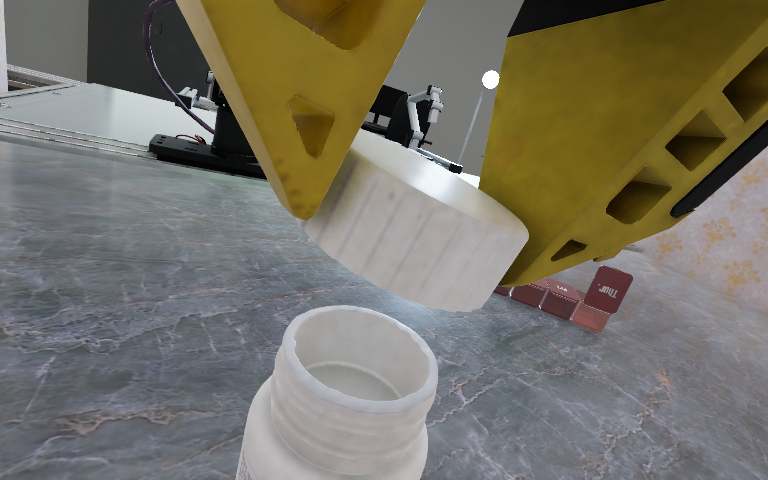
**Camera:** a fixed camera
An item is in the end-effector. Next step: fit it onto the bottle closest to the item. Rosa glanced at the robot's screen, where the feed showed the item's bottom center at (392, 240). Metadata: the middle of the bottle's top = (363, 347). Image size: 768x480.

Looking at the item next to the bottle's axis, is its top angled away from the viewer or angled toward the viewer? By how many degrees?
1° toward
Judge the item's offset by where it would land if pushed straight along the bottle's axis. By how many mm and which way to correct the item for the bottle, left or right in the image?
1 mm right
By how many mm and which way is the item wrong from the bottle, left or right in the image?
1 mm left
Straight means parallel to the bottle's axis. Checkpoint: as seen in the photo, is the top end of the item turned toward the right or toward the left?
right
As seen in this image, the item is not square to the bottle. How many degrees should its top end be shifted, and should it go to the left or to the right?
11 degrees, to the left
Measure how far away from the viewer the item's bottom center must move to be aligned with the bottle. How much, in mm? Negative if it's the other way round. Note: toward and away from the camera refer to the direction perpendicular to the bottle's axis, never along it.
3
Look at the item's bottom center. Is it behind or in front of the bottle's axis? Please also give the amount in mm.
3 mm in front
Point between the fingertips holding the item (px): (405, 249)
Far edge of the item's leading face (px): (401, 213)
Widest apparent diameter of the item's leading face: 221 px
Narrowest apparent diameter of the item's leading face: 76 px
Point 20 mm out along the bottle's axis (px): (388, 269)
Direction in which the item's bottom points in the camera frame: [-0.45, 0.83, 0.34]
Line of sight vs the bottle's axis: 55°
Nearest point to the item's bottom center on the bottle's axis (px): (398, 238)
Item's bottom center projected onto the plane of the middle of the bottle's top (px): (357, 352)
